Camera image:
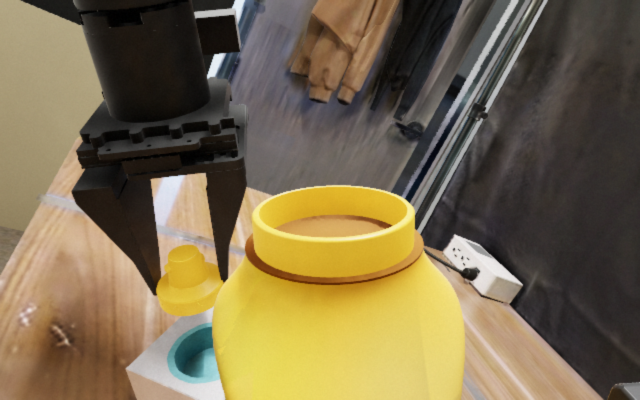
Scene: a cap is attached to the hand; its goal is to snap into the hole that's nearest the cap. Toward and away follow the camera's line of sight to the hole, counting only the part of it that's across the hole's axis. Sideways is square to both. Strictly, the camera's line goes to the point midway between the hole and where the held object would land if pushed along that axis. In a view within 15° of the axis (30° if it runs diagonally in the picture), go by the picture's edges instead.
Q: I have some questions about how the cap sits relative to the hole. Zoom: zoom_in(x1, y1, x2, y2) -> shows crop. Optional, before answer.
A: zoom_in(40, 170, 270, 400)
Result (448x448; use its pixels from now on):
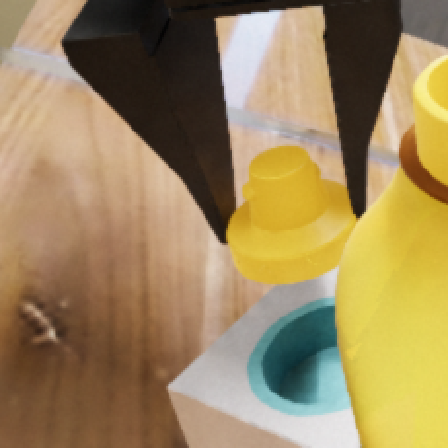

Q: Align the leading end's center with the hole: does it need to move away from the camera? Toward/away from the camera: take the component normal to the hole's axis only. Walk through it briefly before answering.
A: Leading end at (298, 240), hole at (329, 350)
Gap along the axis ≈ 32.3 mm
Pushed straight in, it lands at (317, 317)
Its miss has a component of 35.8 px away from the camera
Scale that way ≈ 2.11 px/mm
Offset = 35.8 / 2.11 = 17.0 mm
=> No

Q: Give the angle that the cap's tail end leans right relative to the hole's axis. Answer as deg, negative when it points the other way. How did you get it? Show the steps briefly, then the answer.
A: Leading end at (298, 240)
30 mm back along its center line: (278, 162)
If it were straight, that would be at (279, 162)
The difference has a component of 0.5 px left
At about 3.48 px/mm, that's 0.5 / 3.48 = 0.1 mm
Its tail end leans asin(0.1 / 30) = 0° that way
=> 0

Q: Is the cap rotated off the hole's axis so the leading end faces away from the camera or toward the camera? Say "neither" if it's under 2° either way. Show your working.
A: Leading end at (298, 240)
30 mm back along its center line: (278, 162)
If it were straight, that would be at (279, 162)
The difference has a component of 0.1 px toward the camera
At about 1.75 px/mm, that's 0.1 / 1.75 = 0.1 mm
Its tail end leans asin(0.1 / 30) = 0° that way
=> neither

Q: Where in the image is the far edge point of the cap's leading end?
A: (290, 205)

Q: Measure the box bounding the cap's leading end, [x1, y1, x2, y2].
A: [233, 201, 363, 285]

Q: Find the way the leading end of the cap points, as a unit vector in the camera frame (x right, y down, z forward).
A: [0.07, 0.88, 0.47]

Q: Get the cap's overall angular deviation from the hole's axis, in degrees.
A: 0°
